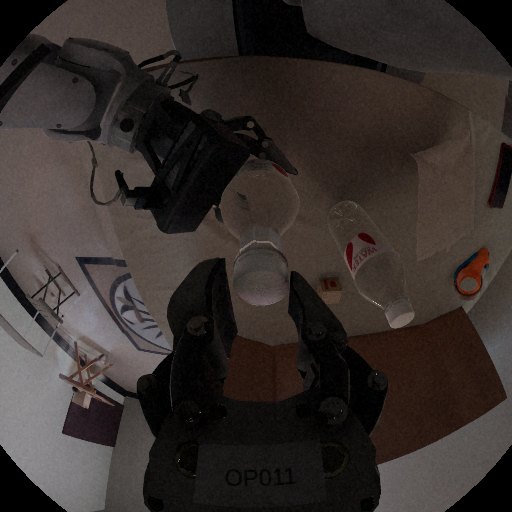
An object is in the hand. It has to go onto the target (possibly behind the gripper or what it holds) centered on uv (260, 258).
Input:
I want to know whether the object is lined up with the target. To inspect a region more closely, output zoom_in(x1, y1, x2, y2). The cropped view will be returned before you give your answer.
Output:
zoom_in(210, 210, 310, 310)
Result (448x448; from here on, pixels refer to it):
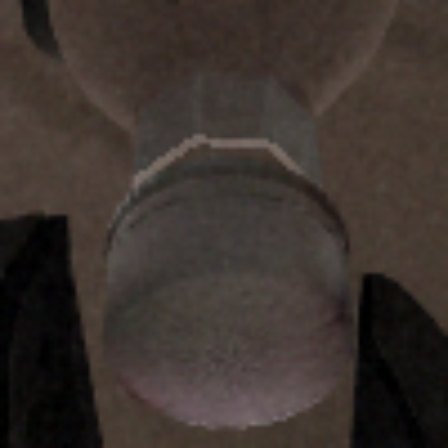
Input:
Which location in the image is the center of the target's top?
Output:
[224, 215]
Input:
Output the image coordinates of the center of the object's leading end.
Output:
[227, 252]
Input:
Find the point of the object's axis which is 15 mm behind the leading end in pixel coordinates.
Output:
[228, 333]
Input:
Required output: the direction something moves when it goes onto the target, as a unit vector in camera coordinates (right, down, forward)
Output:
[0.02, -0.63, 0.77]
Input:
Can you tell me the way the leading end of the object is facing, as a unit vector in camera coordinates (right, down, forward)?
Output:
[0.01, -0.66, 0.75]
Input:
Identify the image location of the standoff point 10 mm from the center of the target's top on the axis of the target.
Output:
[224, 265]
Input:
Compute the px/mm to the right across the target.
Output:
7.3
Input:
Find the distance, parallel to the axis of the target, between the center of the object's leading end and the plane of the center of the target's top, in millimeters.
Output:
2.1 mm
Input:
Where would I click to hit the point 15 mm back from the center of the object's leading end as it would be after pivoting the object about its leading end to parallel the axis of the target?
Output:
[227, 331]
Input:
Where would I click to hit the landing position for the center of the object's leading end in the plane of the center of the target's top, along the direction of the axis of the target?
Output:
[227, 242]
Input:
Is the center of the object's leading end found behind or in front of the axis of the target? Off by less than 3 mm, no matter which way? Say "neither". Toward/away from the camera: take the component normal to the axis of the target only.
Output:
behind
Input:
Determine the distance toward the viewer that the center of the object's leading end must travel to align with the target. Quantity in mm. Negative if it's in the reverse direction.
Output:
4.9
